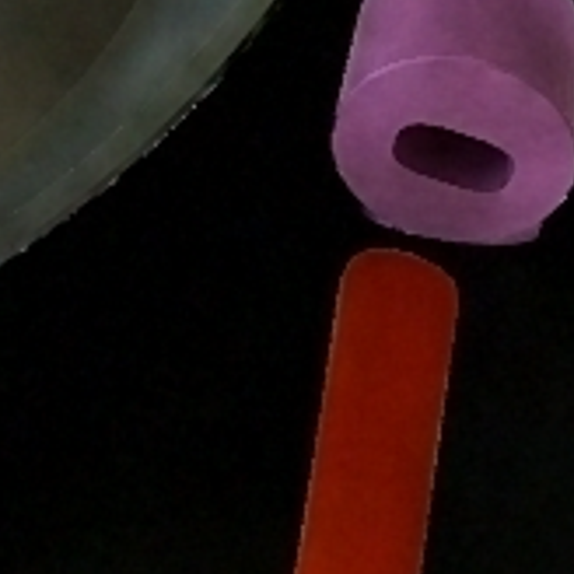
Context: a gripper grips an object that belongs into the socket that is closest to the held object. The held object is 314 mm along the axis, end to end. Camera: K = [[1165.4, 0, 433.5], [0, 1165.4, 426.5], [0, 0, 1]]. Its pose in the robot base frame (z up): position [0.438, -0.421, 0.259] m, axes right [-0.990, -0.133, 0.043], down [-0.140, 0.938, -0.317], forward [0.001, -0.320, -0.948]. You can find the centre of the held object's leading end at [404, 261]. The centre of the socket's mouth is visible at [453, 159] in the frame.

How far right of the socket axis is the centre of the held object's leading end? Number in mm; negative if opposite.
-4.5

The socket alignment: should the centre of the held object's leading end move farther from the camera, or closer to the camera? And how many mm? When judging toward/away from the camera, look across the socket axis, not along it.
6.9 mm closer

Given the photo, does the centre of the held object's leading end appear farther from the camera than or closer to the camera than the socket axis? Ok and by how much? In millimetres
6.9 mm farther

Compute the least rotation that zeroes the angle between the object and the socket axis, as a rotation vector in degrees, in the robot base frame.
[1, 0, -1]

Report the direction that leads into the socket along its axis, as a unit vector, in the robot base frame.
[0.00, -0.97, -0.24]

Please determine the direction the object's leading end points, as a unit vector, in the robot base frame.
[0.02, -0.97, -0.22]

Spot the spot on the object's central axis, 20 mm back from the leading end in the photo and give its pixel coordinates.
[386, 378]

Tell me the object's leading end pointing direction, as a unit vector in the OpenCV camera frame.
[0.10, -0.85, 0.52]

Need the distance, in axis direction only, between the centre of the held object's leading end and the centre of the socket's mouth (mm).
14.3

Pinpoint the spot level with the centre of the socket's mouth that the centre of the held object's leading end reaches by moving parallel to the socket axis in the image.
[416, 187]
